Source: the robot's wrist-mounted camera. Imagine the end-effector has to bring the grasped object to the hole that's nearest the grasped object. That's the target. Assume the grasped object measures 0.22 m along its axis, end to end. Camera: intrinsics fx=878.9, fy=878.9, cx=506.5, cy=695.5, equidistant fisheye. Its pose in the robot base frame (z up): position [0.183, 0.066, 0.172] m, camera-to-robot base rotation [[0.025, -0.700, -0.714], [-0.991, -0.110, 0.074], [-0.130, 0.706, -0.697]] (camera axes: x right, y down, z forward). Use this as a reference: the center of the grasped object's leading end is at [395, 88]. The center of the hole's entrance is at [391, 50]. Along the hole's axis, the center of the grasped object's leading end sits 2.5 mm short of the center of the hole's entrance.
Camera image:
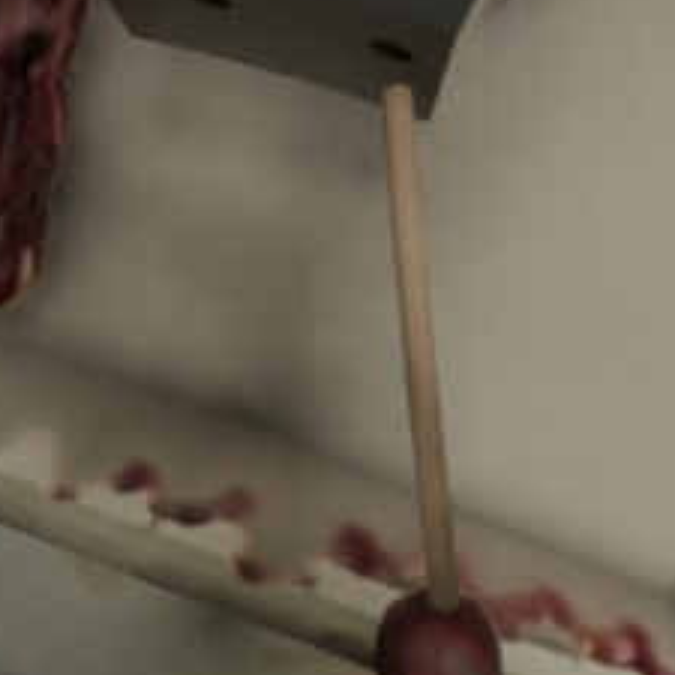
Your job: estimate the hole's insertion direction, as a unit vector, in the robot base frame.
[0.83, -0.28, -0.49]
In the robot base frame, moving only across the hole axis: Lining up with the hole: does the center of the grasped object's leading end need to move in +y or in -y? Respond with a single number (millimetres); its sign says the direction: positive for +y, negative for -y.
0
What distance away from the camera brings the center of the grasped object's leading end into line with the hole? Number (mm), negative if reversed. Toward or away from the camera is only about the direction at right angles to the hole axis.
-7
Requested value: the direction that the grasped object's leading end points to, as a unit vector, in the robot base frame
[0.89, 0.16, -0.42]
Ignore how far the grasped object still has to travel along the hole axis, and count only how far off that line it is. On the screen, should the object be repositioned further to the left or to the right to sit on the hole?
It should be repositioned further to the left.
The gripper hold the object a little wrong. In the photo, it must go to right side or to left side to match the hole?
Left side
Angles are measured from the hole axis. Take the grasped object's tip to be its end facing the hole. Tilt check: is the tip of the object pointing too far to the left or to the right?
left
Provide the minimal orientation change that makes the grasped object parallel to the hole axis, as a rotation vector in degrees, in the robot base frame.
[-12, 5, -23]
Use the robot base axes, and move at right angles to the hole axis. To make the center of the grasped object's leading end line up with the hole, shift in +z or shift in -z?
+z
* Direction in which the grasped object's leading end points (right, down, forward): [-0.08, -0.94, -0.33]
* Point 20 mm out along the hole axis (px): [330, 185]
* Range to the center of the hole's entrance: 12.0 cm
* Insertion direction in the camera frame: [0.36, -0.89, -0.27]
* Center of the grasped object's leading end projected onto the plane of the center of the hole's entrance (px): [402, 73]
